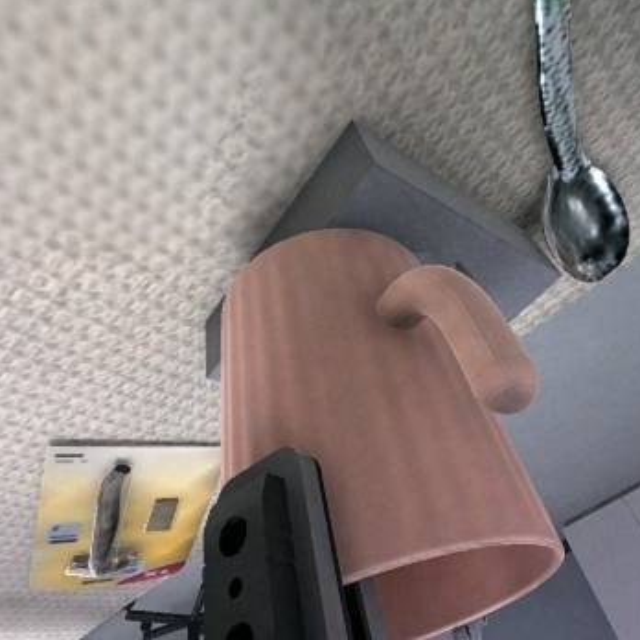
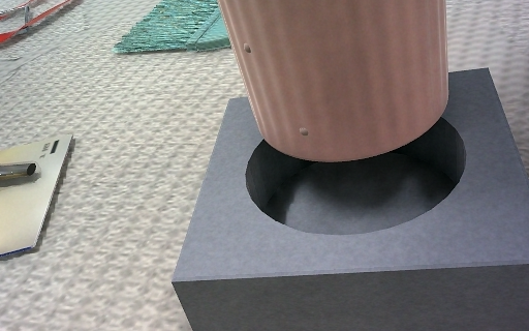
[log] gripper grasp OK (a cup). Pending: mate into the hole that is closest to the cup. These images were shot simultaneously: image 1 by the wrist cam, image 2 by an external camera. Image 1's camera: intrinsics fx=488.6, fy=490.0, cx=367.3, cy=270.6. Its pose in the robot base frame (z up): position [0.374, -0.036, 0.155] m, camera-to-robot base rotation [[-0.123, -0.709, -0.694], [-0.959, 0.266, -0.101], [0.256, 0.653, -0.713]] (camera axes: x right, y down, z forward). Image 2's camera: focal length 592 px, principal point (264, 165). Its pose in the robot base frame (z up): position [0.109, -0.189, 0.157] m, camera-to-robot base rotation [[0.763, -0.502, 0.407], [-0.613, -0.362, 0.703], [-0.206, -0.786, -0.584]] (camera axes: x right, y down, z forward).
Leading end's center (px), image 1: (327, 306)
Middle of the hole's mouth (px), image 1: (391, 326)
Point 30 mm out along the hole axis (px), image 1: (415, 387)
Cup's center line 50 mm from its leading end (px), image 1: (357, 428)
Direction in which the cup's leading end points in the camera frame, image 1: [-0.23, -0.67, 0.70]
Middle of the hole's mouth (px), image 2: (350, 158)
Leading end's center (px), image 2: (350, 106)
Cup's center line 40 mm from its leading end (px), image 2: (333, 11)
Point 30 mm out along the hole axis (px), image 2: (339, 84)
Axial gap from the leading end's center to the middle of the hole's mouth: 1 mm
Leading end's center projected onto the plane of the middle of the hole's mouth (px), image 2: (350, 108)
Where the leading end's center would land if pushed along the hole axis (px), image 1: (326, 304)
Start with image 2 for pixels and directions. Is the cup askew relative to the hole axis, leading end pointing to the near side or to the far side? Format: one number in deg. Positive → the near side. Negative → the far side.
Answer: 0
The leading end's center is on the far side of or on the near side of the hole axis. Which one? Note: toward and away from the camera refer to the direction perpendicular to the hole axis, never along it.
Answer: Far side
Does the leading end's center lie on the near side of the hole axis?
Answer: No
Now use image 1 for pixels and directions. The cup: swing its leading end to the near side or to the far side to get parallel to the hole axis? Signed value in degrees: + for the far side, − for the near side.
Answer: 1
